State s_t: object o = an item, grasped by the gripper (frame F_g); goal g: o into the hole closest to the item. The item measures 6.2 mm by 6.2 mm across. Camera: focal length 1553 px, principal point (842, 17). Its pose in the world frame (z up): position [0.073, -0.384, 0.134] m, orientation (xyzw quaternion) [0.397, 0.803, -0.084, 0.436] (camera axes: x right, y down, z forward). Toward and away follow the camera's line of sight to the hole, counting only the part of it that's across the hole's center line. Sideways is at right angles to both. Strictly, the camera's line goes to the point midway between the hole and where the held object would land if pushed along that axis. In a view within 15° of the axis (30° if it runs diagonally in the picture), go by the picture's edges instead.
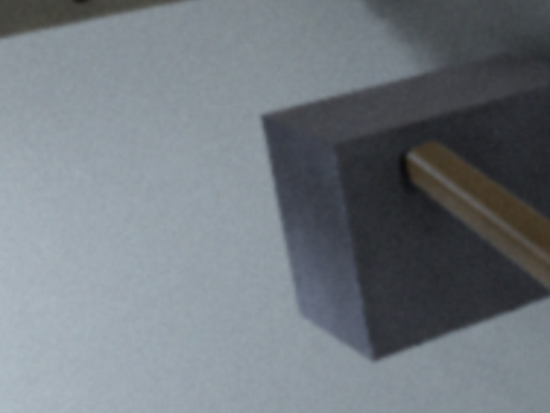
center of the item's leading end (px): (424, 161)
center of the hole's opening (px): (422, 168)
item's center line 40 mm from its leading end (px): (523, 235)
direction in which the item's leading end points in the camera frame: [-0.56, -0.18, 0.81]
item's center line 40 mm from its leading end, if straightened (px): (545, 207)
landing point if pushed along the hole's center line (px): (393, 149)
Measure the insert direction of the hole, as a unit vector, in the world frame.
[0.62, -0.79, 0.00]
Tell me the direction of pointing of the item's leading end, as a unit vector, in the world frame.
[0.55, -0.83, -0.09]
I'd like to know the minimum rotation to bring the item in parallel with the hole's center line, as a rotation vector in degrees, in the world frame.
[-4, -3, 4]
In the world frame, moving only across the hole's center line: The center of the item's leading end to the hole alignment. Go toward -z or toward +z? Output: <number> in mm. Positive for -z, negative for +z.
+4.5
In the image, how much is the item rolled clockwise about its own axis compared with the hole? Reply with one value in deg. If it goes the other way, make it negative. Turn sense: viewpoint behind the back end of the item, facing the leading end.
-8
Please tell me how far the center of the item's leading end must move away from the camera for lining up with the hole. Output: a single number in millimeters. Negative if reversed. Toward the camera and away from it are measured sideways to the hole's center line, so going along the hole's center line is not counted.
+6.3
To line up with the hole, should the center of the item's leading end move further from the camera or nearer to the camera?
further
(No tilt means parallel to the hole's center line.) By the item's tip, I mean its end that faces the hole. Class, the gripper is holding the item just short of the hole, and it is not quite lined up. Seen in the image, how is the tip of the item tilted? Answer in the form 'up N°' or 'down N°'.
up 7°
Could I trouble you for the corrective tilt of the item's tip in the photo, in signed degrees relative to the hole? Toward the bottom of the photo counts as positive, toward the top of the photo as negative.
+7°
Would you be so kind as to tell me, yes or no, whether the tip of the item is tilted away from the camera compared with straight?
Yes
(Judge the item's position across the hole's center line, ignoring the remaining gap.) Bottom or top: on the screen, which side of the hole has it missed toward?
top
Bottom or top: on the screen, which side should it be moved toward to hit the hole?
bottom
